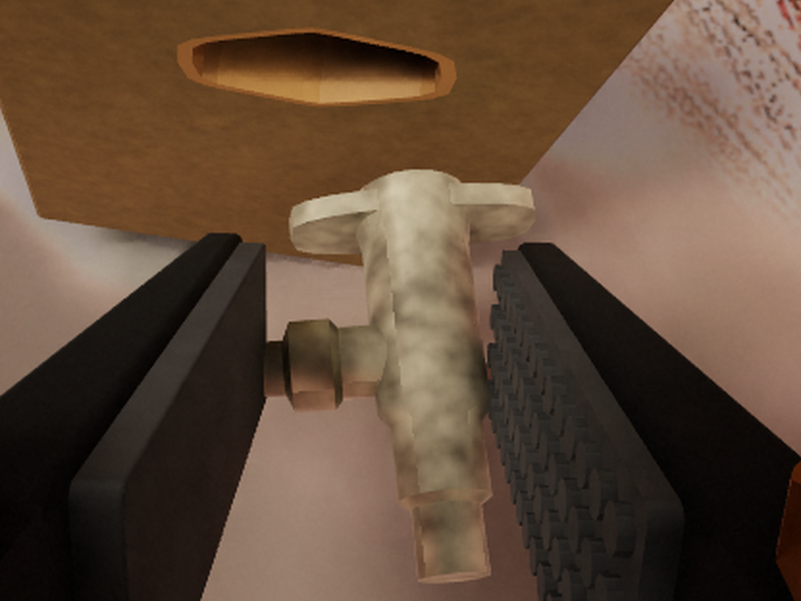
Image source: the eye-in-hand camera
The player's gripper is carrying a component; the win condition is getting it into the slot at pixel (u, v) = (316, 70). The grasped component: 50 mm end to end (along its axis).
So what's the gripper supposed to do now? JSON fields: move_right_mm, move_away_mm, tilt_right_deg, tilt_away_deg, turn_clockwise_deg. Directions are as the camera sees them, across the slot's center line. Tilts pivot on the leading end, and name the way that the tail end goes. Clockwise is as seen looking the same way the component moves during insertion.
{"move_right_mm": -14.1, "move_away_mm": -4.6, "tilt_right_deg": -9, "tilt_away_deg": 5, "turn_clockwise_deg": 0}
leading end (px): (409, 200)
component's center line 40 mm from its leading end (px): (444, 495)
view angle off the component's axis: 60°
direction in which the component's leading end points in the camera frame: [-0.08, -0.92, 0.37]
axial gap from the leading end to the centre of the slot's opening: 15.7 mm
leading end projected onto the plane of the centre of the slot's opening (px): (416, 98)
